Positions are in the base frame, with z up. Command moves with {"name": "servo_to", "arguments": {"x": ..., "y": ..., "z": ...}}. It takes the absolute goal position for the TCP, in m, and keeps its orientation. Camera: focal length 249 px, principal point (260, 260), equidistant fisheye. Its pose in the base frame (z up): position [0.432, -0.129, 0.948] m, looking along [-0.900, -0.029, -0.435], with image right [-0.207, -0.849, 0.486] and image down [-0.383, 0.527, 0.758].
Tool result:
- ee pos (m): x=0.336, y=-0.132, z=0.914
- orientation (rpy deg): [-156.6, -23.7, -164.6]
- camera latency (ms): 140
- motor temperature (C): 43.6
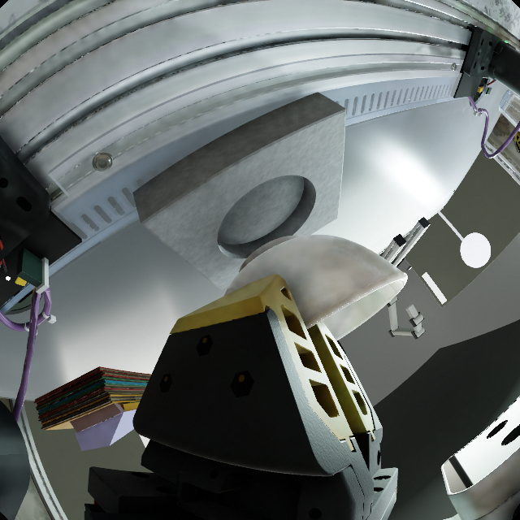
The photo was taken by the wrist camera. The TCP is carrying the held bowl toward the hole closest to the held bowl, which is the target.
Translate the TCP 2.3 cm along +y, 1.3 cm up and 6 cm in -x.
{"name": "servo_to", "arguments": {"x": 0.276, "y": -0.109, "z": 0.927}}
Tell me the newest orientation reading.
[-156.6, -23.7, -164.6]
